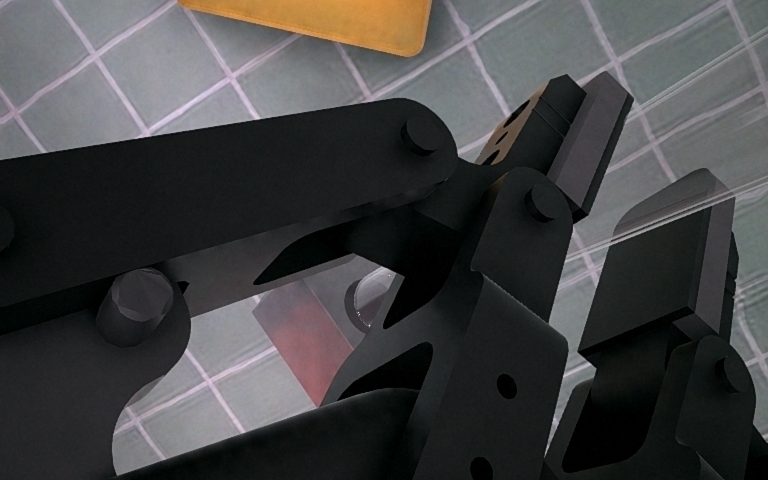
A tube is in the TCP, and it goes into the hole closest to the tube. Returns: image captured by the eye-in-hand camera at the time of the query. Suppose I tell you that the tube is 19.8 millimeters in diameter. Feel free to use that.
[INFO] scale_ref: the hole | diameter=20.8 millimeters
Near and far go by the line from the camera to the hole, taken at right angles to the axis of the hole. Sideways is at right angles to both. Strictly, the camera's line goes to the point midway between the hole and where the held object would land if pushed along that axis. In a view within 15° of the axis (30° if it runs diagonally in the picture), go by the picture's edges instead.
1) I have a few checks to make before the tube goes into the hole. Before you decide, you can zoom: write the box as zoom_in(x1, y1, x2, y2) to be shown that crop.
zoom_in(310, 250, 420, 360)
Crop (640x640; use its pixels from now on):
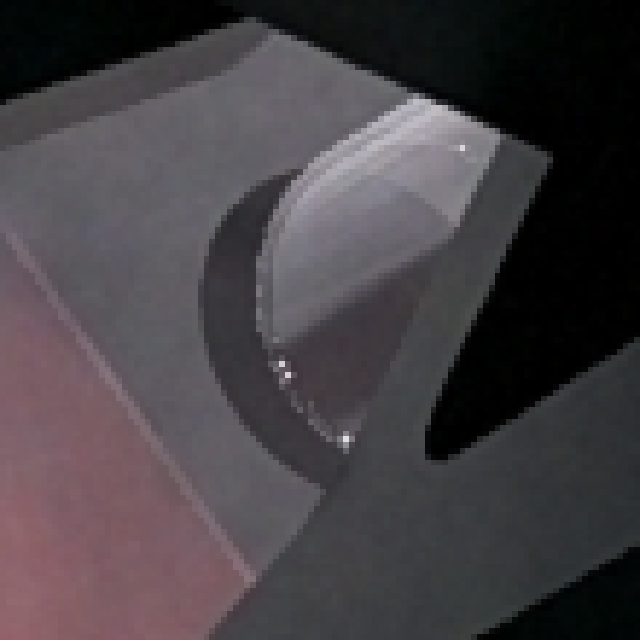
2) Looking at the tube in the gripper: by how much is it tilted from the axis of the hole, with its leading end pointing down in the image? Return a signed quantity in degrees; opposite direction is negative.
-4.5
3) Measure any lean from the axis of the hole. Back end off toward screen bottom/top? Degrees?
Toward screen bottom, 4.5°
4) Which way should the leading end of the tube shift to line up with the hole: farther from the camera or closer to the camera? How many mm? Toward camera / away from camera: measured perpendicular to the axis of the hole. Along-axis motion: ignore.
farther, 1.6 mm
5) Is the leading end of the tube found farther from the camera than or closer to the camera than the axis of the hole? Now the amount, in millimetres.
closer, 1.6 mm
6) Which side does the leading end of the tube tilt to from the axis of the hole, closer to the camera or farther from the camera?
farther
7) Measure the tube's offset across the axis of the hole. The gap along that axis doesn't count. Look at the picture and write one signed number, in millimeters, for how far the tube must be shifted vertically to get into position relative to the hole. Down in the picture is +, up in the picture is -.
-0.7 mm
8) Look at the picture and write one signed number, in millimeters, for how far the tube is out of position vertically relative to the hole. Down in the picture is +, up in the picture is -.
+0.7 mm
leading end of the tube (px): (419, 302)
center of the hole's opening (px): (360, 332)
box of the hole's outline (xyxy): [199, 166, 515, 503]
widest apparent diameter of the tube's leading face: 354 px
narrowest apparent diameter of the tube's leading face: 316 px
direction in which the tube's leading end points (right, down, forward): [-0.39, 0.28, 0.88]
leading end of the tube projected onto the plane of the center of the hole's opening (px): (350, 354)
